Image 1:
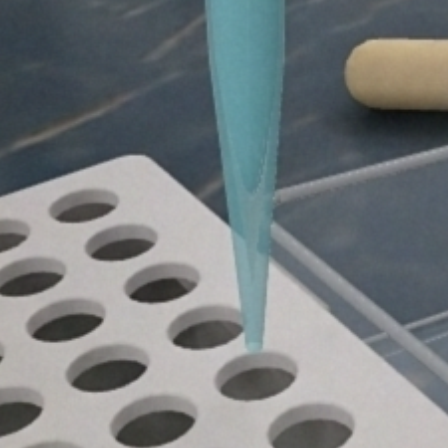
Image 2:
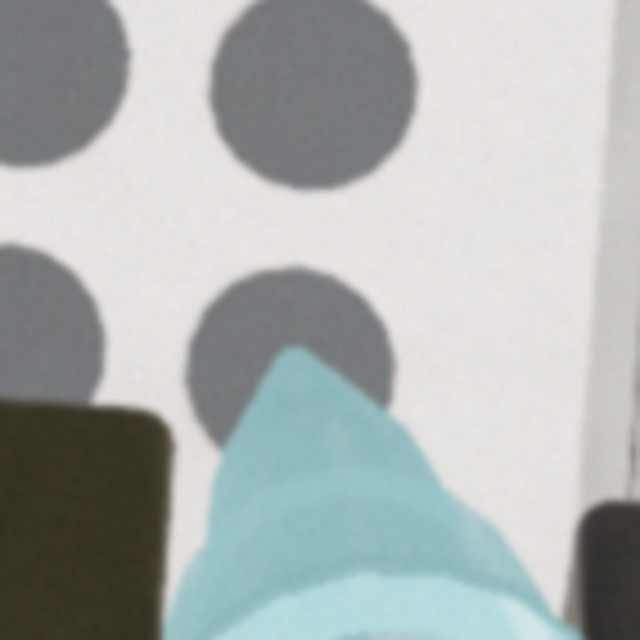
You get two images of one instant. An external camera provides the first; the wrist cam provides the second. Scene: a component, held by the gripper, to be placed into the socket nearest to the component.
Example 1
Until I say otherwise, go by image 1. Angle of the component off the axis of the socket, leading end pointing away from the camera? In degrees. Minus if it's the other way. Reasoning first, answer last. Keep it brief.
If it were straight, the component would be seen about 55° from end-on
It's seen about 51° from end-on
Its back end leans 55 - 51 = 4° toward the camera, so its leading end points away from the camera
Final answer: 4
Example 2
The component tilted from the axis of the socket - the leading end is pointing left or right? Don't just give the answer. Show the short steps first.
Leading end at [254, 347]
30 mm back along its center line: [246, 68]
If it were straight, that would be at [209, 60]
The difference has a component of 34.9 px right
At about 12.03 px/mm, that's 34.9 / 12.03 = 2.9 mm
Its back end leans asin(2.9 / 30) = 6° that way, so its leading end points left
Final answer: left
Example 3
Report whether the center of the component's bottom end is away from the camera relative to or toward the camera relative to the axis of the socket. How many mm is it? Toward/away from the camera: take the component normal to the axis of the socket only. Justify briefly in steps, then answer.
Leading end at [254, 347], socket at [256, 374]
Gap along the axis ≈ 3.1 mm
Pushed straight in, it lands at [258, 372]
Its miss has a component of 1.5 px away from the camera
Scale that way ≈ 6.13 px/mm
Offset = 1.5 / 6.13 = 0.2 mm
Final answer: away, 0.2 mm
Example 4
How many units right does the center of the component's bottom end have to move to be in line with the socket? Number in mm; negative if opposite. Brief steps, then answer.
Leading end at [254, 347], socket at [256, 374]
Gap along the axis ≈ 3.1 mm
Pushed straight in, it lands at [258, 372]
Its miss has a component of 2.6 px right
Scale that way ≈ 10.65 px/mm
Offset = 2.6 / 10.65 = 0.2 mm
Final answer: -0.2
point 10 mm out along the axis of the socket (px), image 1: [242, 287]
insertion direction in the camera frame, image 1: [0.03, 0.87, 0.49]
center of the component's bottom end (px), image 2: [295, 369]
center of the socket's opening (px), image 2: [288, 372]
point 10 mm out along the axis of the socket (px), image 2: [280, 373]
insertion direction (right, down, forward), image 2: [0.02, 0.08, 1.00]
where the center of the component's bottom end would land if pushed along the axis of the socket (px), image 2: [297, 369]
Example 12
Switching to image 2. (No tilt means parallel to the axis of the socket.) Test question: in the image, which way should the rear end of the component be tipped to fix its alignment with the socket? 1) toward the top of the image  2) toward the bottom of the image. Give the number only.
1
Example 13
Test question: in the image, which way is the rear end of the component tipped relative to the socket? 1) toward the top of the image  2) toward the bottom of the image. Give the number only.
2
